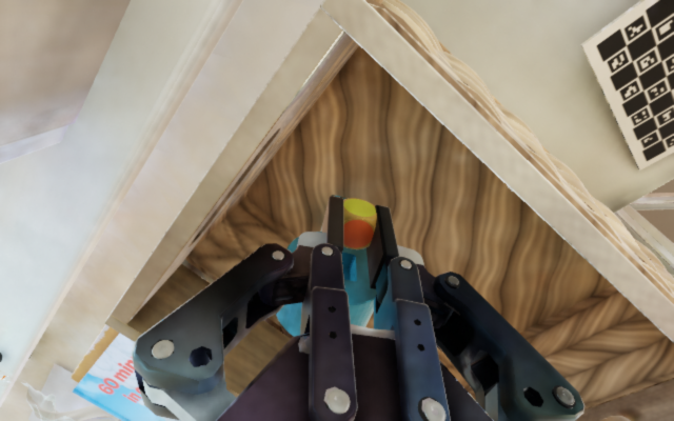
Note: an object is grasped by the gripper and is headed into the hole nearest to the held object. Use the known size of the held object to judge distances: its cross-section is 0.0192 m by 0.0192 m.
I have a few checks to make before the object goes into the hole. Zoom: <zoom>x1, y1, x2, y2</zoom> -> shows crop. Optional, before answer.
<zoom>300, 200, 410, 310</zoom>
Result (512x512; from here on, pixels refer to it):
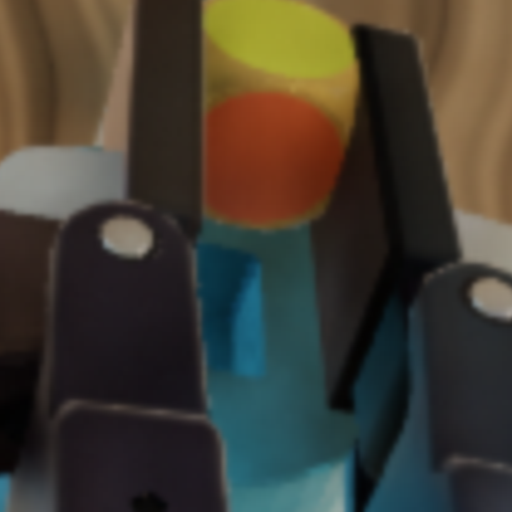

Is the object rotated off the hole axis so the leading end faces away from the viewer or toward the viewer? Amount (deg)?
0.9 degrees toward

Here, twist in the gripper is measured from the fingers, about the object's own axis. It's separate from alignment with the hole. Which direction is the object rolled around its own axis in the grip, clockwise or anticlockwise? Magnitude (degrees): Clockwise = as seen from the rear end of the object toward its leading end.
0.4 degrees clockwise

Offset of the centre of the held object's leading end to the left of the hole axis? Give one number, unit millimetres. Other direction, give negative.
-2

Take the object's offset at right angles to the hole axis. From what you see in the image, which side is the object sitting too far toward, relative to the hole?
The right

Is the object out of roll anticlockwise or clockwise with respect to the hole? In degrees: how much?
1.2 degrees anticlockwise

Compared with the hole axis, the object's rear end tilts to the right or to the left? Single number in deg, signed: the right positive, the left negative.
-3.8

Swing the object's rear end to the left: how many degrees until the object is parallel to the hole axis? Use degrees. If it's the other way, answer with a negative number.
-3.8

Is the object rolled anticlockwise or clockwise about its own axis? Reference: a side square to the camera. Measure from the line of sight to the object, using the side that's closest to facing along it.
anticlockwise

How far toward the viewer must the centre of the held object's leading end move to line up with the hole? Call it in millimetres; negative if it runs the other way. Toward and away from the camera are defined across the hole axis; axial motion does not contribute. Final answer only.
0

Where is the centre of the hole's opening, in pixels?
[172, 294]

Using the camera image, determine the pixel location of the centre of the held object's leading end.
[238, 179]

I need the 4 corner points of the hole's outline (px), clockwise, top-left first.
[87, 215], [260, 254], [264, 379], [73, 338]

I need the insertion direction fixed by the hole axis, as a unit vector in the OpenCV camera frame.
[-0.27, 0.81, 0.52]

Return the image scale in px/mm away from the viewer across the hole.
5.4

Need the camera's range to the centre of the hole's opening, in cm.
19.2 cm

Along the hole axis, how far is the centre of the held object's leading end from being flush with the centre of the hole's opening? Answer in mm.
19 mm

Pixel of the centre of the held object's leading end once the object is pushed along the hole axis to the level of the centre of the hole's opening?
[191, 302]

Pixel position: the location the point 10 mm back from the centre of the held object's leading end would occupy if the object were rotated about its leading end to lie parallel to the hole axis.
[264, 108]

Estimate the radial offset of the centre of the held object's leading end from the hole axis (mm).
3
